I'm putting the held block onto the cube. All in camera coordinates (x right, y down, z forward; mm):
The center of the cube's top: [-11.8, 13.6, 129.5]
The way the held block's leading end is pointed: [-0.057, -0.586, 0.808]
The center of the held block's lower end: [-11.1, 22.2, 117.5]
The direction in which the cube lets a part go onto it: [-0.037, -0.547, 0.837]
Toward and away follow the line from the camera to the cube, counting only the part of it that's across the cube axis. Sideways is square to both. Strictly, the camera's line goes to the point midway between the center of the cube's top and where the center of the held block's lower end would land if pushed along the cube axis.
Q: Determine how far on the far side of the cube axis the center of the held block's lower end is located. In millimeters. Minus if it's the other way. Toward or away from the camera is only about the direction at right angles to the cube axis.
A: 0.7

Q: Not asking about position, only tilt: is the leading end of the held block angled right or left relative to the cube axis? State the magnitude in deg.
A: 1° left

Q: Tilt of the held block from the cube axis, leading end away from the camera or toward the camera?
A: Toward

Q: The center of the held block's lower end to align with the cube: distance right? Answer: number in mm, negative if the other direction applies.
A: -0.3
